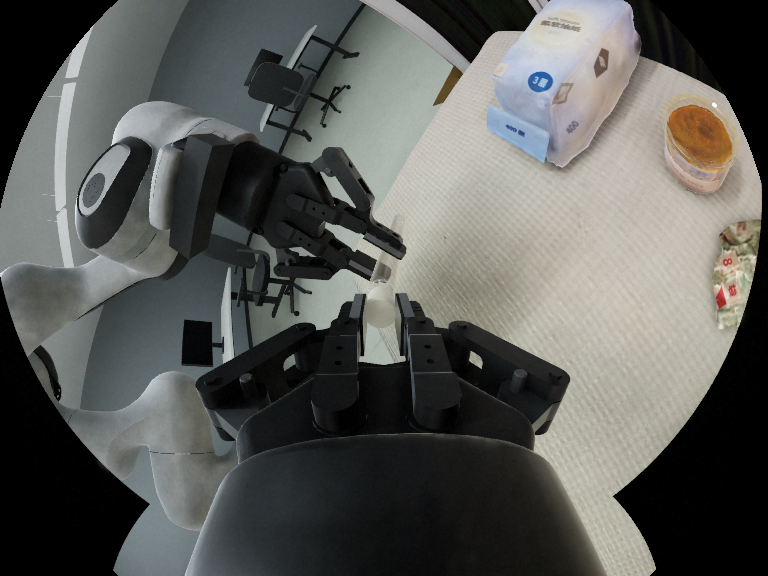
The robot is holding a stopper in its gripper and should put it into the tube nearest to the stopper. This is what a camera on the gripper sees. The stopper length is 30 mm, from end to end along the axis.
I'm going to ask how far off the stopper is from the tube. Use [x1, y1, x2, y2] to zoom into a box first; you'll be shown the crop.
[310, 260, 410, 360]
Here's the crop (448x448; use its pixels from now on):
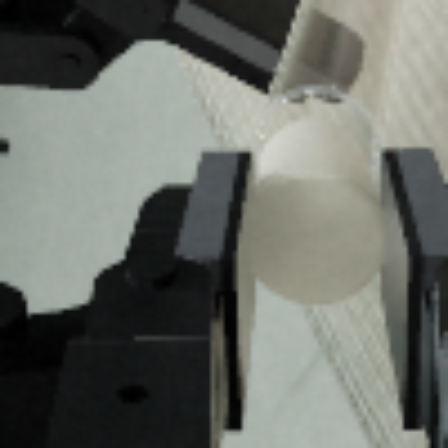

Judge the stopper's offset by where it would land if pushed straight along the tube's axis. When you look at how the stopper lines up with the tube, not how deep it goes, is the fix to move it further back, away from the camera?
No

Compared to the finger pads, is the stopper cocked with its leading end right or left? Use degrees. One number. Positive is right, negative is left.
0

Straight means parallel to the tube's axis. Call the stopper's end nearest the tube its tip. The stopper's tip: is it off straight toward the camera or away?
Away, by 13°.

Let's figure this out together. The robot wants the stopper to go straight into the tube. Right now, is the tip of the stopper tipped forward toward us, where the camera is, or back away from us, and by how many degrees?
Back away from us, 13 degrees.

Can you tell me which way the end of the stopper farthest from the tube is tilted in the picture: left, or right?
Right

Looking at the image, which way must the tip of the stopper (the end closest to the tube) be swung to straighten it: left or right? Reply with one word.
right

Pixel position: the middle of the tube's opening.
[318, 145]

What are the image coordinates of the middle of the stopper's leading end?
[312, 166]

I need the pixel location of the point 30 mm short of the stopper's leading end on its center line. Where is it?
[315, 242]

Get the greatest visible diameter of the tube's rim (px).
112 px

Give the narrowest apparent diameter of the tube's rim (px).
96 px

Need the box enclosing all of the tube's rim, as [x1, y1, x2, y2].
[262, 95, 374, 193]

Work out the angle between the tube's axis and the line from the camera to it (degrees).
31°

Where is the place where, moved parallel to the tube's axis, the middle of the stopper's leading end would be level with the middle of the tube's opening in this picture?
[316, 154]

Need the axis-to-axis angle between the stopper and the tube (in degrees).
14°
